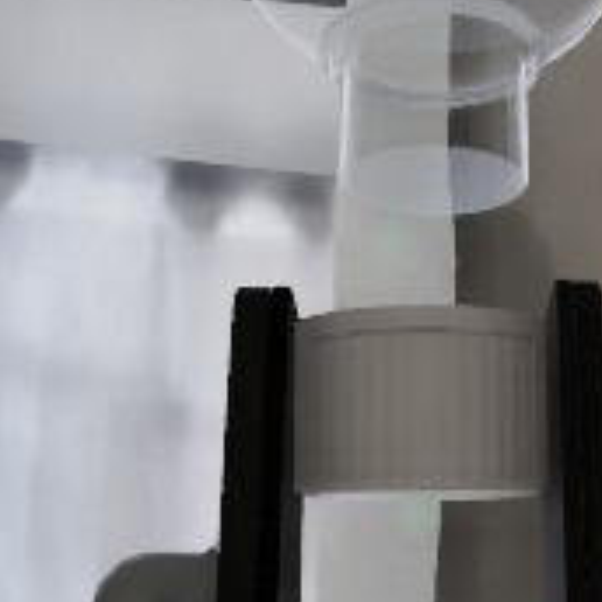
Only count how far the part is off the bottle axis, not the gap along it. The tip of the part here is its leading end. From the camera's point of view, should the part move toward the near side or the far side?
Toward the far side.

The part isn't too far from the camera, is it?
No, it isn't.

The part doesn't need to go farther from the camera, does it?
Yes, it does.

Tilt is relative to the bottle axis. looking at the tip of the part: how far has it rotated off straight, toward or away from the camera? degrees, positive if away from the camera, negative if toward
-5°

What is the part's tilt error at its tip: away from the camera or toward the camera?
The tip is off by 5° toward the camera.

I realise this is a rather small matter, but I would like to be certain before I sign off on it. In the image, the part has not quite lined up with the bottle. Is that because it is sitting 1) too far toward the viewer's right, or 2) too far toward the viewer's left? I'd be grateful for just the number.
2
